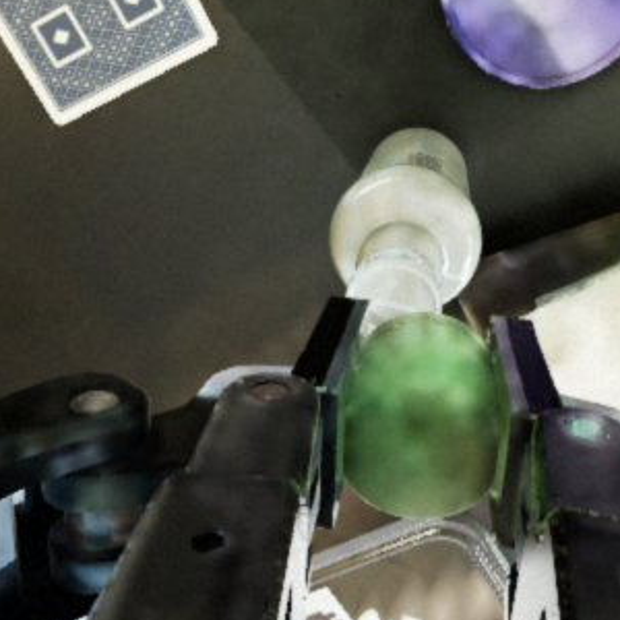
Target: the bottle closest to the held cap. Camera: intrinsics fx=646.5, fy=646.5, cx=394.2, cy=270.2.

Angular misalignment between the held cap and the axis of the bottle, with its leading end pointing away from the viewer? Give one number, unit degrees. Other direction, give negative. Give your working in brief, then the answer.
If it were straight, the held cap would be seen about 31° from end-on
It's seen about 35° from end-on
Its rear end leans 35 - 31 = 4° away from the viewer, so its leading end points toward the viewer
Answer: -4

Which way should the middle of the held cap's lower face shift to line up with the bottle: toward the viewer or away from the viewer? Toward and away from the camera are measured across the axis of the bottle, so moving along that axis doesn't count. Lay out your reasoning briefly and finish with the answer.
Leading end at (424, 371), bottle at (386, 340)
Gap along the axis ≈ 27.3 mm
Pushed straight on, it lands at (428, 307)
Its miss has a component of 38.4 px toward the viewer
Scale that way ≈ 4.06 px/mm
Offset = 38.4 / 4.06 = 9.5 mm
Answer: Away

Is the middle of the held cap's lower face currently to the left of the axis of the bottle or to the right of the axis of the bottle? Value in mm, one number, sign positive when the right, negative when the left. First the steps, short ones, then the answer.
Leading end at (424, 371), bottle at (386, 340)
Gap along the axis ≈ 27.3 mm
Pushed straight on, it lands at (428, 307)
Its miss has a component of 37.8 px to the right
Scale that way ≈ 4.53 px/mm
Offset = 37.8 / 4.53 = 8.3 mm
Answer: 8.3

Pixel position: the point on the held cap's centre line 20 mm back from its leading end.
(418, 448)

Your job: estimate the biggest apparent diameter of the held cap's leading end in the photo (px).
140 px

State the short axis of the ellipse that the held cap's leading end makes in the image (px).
115 px

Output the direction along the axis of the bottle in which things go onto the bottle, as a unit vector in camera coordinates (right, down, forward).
[0.08, -0.37, 0.93]

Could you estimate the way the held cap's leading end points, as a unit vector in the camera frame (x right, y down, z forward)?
[0.09, -0.44, 0.89]

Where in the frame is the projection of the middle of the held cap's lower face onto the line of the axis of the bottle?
(373, 409)
